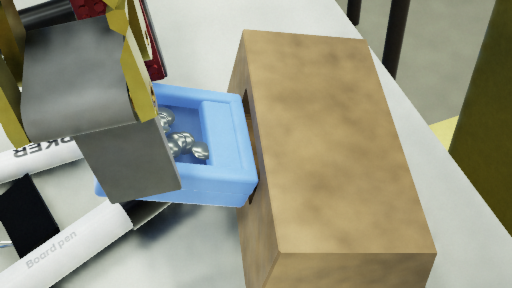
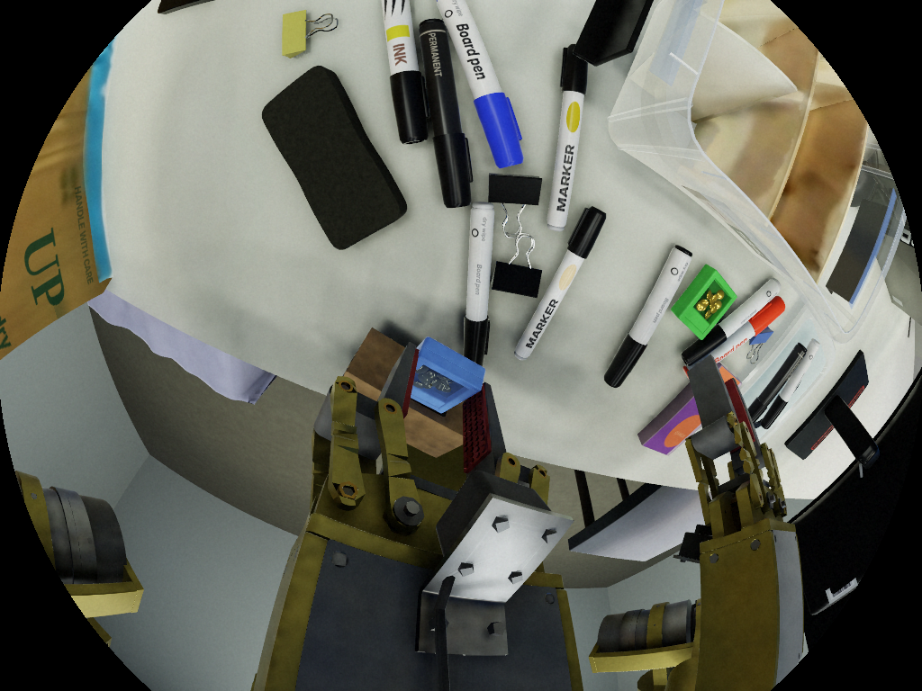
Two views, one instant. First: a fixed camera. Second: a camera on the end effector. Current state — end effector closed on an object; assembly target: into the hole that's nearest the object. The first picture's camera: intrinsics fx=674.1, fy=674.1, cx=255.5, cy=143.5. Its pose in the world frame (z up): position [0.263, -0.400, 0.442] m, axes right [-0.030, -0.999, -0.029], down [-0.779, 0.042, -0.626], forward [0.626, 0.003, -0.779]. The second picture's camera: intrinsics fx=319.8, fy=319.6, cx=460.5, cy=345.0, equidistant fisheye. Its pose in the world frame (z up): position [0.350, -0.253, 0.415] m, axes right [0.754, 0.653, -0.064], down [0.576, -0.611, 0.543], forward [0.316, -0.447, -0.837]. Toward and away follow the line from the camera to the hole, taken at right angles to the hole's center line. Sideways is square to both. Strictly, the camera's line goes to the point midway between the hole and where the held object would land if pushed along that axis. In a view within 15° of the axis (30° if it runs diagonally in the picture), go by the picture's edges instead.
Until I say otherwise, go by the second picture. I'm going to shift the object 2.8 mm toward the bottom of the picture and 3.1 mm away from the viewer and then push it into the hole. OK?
Not yet. Tilt the object's tail end 8° away from the viewer, pivoting on its leading end. Then make that move, and push it straight in.
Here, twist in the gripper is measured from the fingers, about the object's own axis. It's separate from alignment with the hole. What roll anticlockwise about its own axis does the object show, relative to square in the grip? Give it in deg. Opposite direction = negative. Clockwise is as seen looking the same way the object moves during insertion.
-1
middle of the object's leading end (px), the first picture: [243, 149]
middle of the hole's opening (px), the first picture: [247, 145]
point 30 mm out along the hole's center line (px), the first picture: [168, 141]
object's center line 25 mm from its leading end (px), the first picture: [178, 142]
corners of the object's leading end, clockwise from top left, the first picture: [241, 93], [260, 181], [244, 210], [228, 122]
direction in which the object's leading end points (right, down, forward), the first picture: [0.93, 0.10, 0.36]
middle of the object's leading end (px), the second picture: [419, 391]
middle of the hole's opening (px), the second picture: [422, 393]
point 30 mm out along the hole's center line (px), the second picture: [443, 375]
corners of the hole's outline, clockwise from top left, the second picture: [401, 369], [450, 397], [444, 418], [392, 388]
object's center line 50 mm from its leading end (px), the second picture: [451, 365]
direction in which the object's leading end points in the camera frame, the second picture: [-0.49, 0.43, 0.76]
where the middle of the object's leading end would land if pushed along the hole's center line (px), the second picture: [417, 393]
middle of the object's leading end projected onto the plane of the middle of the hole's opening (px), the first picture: [250, 150]
